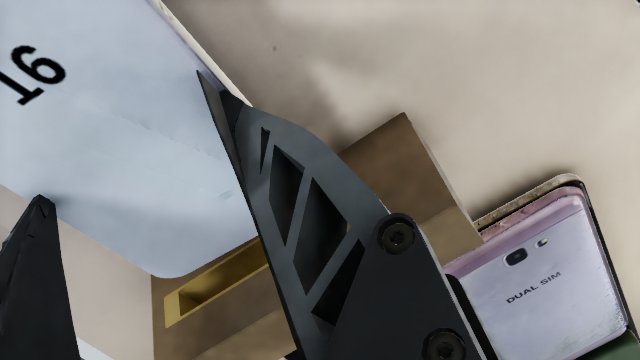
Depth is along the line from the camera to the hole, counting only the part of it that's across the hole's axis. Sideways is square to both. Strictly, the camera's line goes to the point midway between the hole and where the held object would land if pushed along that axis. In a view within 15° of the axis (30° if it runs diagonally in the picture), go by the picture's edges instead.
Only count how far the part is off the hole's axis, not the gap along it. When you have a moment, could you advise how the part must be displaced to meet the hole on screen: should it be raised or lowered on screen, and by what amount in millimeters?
Lowered, 5.2 mm

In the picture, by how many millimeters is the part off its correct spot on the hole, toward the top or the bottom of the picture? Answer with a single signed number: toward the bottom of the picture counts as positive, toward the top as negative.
-5.2 mm

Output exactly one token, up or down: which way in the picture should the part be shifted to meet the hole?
down

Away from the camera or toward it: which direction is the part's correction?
Away from the camera.

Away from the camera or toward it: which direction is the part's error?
Toward the camera.

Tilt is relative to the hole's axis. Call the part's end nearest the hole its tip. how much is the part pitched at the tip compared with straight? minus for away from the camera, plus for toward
-7°

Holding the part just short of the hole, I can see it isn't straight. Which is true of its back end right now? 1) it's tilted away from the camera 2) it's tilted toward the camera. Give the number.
2

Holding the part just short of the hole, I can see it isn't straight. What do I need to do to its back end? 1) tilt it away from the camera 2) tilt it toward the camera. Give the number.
1
